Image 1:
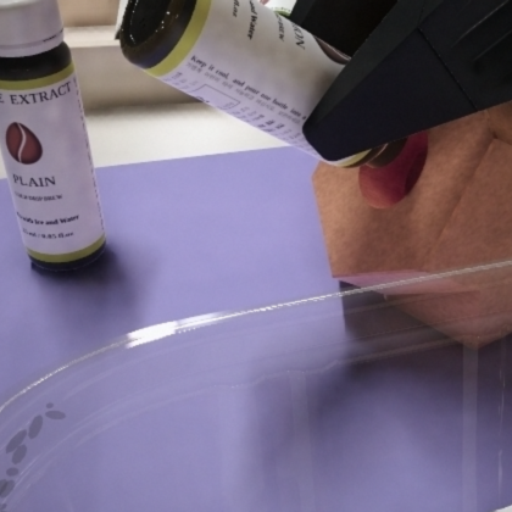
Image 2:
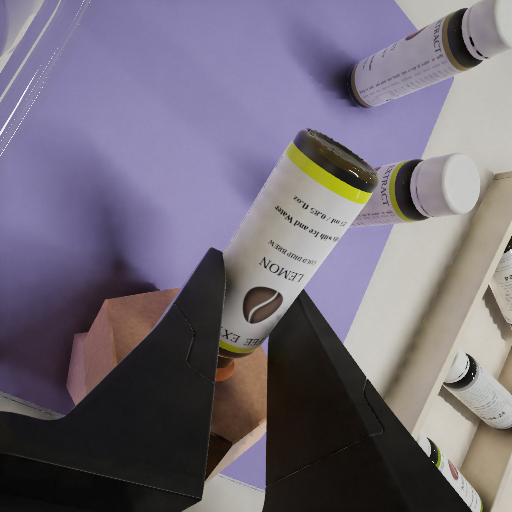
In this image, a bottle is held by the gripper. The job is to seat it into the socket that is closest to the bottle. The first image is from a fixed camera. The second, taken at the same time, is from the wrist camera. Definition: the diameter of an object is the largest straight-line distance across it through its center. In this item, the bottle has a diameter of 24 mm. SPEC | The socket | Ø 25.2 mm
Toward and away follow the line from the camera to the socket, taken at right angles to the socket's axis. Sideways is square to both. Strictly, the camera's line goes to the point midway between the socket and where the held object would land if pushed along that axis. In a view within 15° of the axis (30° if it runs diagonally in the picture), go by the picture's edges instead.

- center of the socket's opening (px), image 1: (392, 160)
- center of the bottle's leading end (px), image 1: (384, 137)
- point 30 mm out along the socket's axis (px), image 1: (297, 119)
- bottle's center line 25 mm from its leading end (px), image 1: (311, 96)
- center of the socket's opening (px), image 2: (200, 350)
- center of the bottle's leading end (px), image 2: (210, 347)
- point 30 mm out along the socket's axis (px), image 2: (247, 279)
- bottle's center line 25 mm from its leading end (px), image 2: (250, 288)
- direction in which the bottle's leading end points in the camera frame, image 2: [-0.49, 0.76, 0.42]
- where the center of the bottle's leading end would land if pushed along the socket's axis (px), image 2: (201, 361)
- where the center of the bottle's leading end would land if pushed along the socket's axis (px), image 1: (402, 145)
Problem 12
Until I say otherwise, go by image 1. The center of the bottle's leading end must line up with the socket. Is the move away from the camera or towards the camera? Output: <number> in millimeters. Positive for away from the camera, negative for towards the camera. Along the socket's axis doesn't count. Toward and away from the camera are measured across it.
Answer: +1.4
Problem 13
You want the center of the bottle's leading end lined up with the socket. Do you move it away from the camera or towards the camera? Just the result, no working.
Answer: away
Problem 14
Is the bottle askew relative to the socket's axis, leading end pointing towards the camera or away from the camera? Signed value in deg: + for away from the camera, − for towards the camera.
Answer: +3
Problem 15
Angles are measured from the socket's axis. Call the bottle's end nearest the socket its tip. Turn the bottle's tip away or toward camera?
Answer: toward
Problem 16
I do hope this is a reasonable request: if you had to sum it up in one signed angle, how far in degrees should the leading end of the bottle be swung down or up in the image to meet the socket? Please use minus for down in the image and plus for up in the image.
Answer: +4°
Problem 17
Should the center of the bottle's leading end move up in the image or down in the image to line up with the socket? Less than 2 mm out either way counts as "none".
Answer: down
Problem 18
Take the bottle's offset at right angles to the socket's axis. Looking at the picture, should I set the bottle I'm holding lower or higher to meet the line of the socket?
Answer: lower
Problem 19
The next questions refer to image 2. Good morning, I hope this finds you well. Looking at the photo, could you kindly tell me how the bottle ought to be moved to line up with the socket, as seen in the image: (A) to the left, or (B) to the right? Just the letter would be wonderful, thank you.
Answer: A
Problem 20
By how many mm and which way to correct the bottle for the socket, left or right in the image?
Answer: 2.1 mm left
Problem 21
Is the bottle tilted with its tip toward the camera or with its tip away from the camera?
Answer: It's tilted 5° with its tip away from the camera.
